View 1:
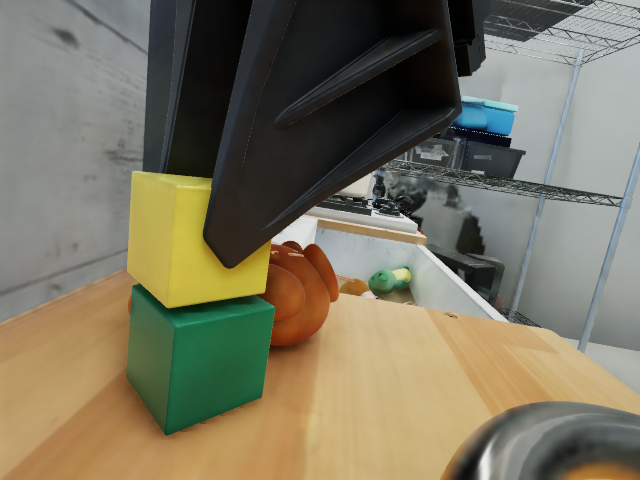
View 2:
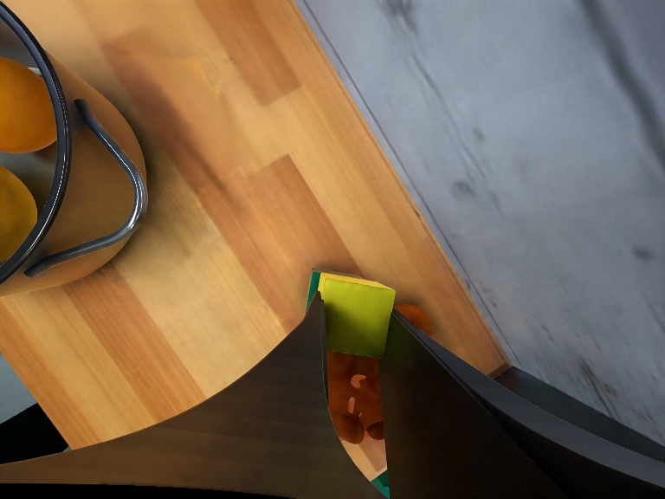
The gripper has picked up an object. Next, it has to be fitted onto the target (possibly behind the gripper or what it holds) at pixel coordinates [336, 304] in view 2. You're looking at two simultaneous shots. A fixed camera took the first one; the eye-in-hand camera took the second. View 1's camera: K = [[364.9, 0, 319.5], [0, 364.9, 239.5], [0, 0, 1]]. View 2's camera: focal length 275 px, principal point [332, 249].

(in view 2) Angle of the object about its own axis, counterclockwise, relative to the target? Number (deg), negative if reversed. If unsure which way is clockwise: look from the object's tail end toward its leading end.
-1

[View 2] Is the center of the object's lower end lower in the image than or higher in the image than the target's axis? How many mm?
0 mm
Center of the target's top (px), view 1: [204, 295]
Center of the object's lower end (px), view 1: [195, 282]
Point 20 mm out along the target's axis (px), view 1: [212, 226]
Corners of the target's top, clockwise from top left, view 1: [130, 284], [223, 274], [277, 306], [175, 326]
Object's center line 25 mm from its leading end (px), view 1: [203, 196]
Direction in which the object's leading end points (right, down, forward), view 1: [-0.15, 0.97, 0.19]
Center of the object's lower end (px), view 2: [344, 304]
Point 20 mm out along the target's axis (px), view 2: [341, 313]
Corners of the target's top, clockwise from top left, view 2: [312, 271], [368, 280], [359, 336], [302, 328]
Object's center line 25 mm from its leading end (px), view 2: [353, 316]
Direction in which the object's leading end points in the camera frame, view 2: [-0.10, 0.00, 0.99]
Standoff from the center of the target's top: 3 mm
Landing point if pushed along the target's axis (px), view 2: [343, 303]
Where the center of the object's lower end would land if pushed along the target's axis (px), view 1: [195, 291]

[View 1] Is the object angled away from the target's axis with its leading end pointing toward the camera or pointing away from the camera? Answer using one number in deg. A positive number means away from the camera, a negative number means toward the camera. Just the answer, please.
0
